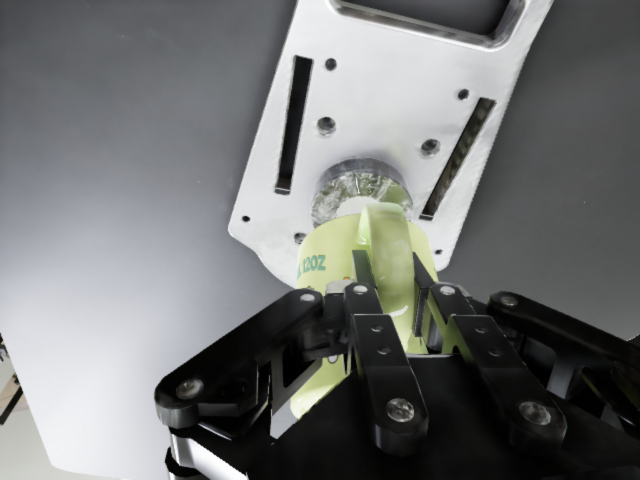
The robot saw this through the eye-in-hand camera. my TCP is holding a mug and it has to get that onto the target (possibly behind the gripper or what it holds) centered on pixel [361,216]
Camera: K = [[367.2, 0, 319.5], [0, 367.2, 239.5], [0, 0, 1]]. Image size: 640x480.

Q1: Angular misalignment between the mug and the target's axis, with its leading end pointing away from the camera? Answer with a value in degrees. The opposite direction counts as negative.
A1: -8
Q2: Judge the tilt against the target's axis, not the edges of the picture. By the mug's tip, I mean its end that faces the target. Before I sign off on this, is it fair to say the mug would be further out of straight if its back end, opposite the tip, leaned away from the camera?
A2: Yes
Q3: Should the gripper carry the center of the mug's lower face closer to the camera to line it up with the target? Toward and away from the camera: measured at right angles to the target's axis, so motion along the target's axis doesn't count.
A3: Yes
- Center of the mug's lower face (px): (363,256)
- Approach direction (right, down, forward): [0.03, -0.69, 0.73]
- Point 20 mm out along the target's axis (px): (362,236)
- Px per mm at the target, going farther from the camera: 1.1
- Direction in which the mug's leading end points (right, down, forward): [0.01, -0.78, 0.63]
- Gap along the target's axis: 31.0 mm
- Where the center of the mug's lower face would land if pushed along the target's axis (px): (361,225)
